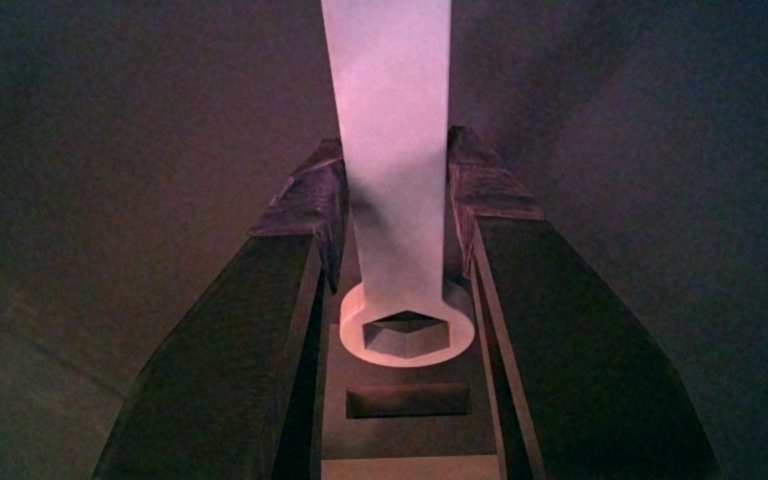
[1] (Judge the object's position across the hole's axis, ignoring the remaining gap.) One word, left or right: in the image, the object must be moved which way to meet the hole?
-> left
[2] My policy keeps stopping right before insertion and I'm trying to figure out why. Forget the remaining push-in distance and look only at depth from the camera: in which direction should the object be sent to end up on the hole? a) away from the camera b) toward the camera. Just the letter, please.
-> b
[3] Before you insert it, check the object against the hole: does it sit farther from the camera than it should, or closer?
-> Farther
